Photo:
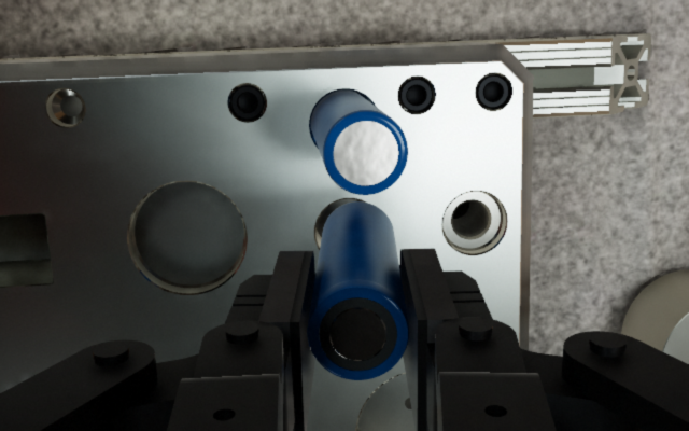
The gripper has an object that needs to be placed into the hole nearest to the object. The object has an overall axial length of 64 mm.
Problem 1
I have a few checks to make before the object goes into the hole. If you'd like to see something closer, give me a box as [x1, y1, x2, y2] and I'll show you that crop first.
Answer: [260, 140, 480, 360]
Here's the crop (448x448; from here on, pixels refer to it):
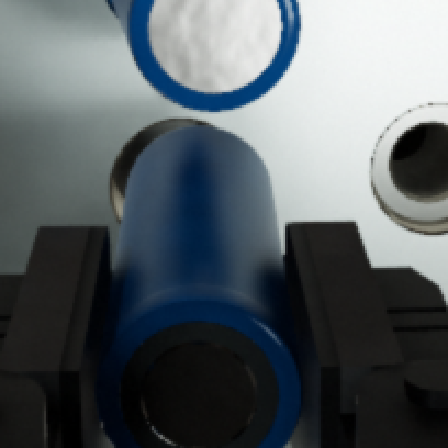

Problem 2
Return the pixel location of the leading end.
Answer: [199, 194]

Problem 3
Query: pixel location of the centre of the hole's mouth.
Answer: [180, 187]

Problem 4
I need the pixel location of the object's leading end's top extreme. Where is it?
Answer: [199, 123]

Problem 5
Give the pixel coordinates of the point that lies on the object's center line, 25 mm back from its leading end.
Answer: [199, 257]

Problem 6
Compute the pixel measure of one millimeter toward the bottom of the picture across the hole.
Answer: 7.1

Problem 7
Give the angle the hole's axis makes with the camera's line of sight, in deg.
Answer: 15.3

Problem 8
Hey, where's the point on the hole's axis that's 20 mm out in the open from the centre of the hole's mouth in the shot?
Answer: [196, 227]

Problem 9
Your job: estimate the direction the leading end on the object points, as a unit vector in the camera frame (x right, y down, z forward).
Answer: [0.02, -0.25, 0.97]

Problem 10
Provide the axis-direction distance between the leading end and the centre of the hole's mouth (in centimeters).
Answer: 1.89

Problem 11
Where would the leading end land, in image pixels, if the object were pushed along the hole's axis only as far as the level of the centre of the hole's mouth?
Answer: [184, 159]

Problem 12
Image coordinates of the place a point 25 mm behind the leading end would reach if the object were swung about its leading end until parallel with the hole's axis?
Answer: [224, 251]

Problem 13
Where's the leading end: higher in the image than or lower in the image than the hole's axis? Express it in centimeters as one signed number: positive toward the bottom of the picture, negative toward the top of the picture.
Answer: -0.39

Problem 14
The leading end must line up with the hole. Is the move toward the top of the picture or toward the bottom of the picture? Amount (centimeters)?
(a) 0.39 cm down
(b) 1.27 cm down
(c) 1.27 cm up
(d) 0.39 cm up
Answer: a

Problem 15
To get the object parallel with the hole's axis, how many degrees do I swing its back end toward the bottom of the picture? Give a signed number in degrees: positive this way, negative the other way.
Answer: -1.4

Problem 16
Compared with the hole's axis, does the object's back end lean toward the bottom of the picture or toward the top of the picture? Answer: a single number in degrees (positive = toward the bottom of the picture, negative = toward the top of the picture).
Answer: 1.4

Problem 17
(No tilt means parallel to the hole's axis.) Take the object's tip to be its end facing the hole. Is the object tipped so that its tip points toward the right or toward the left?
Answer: Its tip points toward the right.

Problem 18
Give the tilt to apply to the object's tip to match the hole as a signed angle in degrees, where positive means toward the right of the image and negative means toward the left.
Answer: -6.3°
